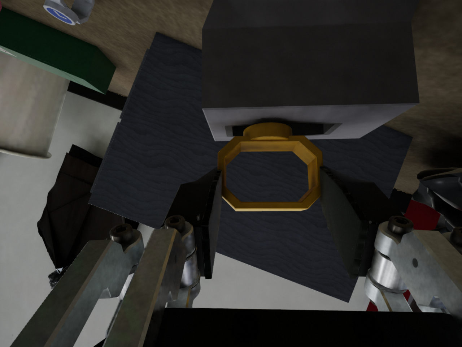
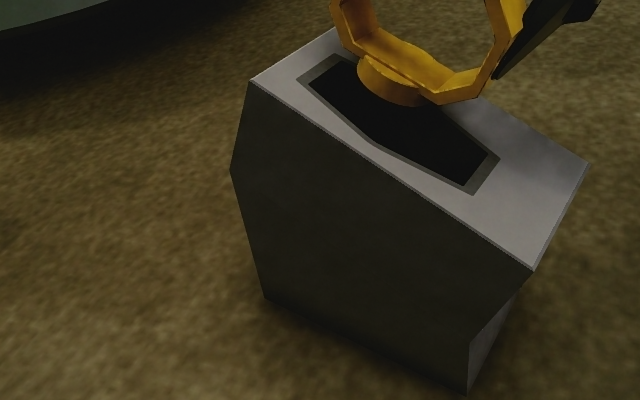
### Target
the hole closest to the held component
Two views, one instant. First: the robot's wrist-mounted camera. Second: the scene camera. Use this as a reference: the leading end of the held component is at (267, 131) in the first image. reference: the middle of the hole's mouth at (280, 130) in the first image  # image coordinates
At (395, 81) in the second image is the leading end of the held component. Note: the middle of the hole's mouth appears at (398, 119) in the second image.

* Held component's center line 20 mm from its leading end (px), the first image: (268, 170)
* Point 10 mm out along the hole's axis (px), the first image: (280, 148)
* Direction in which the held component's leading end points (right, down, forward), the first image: [0.00, -0.98, 0.20]
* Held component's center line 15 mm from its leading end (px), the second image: (415, 36)
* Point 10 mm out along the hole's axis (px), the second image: (411, 91)
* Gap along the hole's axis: 3.2 mm
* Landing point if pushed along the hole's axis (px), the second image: (391, 90)
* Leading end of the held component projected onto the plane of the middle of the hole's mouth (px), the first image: (267, 125)

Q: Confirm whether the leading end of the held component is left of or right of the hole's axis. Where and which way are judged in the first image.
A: Left

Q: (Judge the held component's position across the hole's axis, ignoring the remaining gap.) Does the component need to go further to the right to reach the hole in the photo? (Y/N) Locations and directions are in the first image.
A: Y

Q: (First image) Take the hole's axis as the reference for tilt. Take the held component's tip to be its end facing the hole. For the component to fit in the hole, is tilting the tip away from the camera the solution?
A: No

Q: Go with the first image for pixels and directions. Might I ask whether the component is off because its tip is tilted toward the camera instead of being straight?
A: No

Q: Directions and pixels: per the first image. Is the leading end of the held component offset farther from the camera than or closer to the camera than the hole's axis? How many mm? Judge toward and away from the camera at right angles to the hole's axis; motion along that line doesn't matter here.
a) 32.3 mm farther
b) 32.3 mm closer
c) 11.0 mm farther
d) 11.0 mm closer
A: d

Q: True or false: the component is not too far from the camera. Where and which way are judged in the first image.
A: True

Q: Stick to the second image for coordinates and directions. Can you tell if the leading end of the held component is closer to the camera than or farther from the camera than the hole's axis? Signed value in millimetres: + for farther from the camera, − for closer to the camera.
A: 11.7
